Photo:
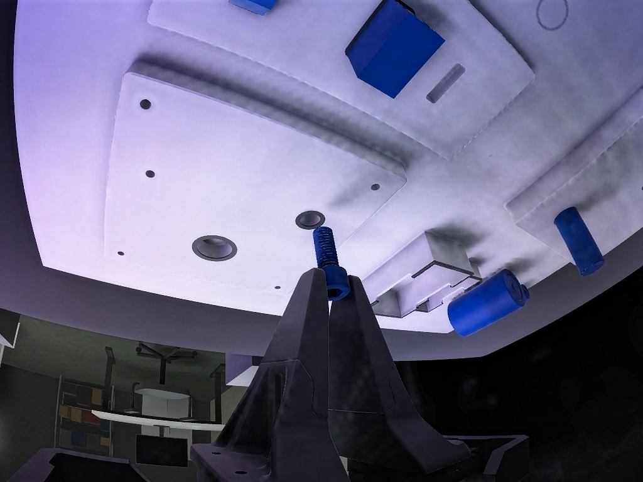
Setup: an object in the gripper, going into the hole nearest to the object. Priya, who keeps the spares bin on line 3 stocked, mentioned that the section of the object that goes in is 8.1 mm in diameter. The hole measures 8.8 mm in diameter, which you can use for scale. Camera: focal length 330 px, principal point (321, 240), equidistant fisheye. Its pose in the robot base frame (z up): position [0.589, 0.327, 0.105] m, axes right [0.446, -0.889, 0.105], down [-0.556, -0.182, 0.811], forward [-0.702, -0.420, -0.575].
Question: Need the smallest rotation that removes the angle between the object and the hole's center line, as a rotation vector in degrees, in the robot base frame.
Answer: [-1, -2, 0]
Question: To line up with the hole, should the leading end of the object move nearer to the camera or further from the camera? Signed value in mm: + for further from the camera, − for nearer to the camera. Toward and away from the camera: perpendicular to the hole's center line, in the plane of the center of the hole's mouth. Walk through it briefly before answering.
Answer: Leading end at (322, 231), hole at (310, 220)
Gap along the axis ≈ 10.1 mm
Pushed straight in, it lands at (319, 212)
Its miss has a component of 6.3 px nearer to the camera
Scale that way ≈ 1.48 px/mm
Offset = 6.3 / 1.48 = 4.3 mm
Answer: +4.3
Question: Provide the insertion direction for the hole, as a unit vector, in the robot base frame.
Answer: [0.00, 0.00, -1.00]
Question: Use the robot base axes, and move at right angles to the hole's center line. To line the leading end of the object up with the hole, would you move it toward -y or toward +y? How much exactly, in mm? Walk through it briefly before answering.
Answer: Move to the right ≈ -4.5 mm, along [0.50, -0.86, 0.00]
Move further from the camera ≈ 4.3 mm, along [-0.86, -0.50, 0.00]
y: -4.5 × -0.86 + 4.3 × -0.5 = 1.7 mm
Answer: +y, 1.7 mm
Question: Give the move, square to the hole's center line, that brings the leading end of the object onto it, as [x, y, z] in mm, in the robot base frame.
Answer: [-5.9, 1.7, 0.0]
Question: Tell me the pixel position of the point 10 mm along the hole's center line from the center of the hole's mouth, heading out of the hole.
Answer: (312, 239)
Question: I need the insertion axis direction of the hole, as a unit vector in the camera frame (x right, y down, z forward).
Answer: [-0.11, -0.81, 0.58]
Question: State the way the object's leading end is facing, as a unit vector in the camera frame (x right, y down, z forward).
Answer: [-0.13, -0.79, 0.60]
